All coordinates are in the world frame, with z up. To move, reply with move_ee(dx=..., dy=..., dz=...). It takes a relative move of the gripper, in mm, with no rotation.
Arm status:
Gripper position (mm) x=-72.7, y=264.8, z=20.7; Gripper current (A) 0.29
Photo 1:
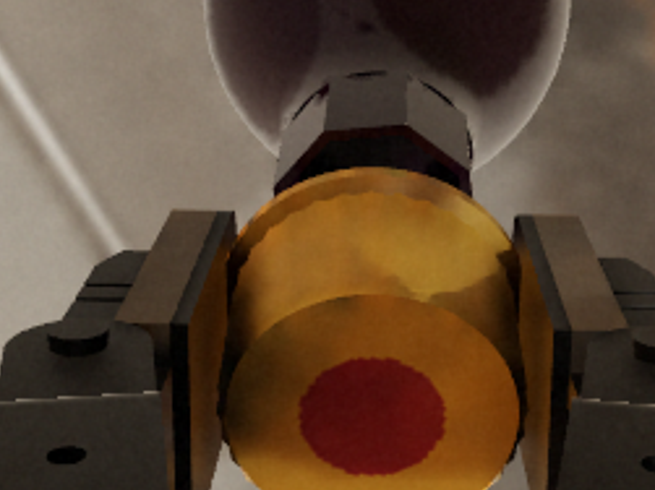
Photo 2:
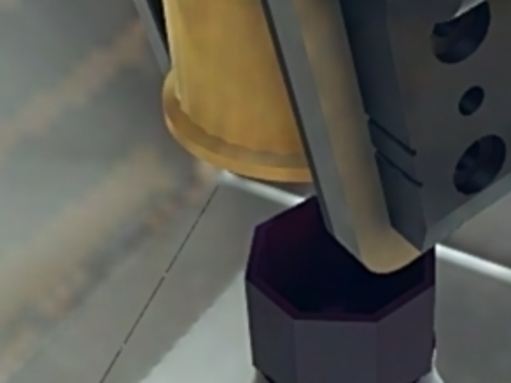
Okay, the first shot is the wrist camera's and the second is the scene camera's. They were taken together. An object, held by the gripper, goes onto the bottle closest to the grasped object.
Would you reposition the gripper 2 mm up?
move_ee(dx=0.0, dy=0.0, dz=2.0)
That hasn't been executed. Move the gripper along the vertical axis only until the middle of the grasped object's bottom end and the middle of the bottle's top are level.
move_ee(dx=0.0, dy=0.0, dz=-25.9)
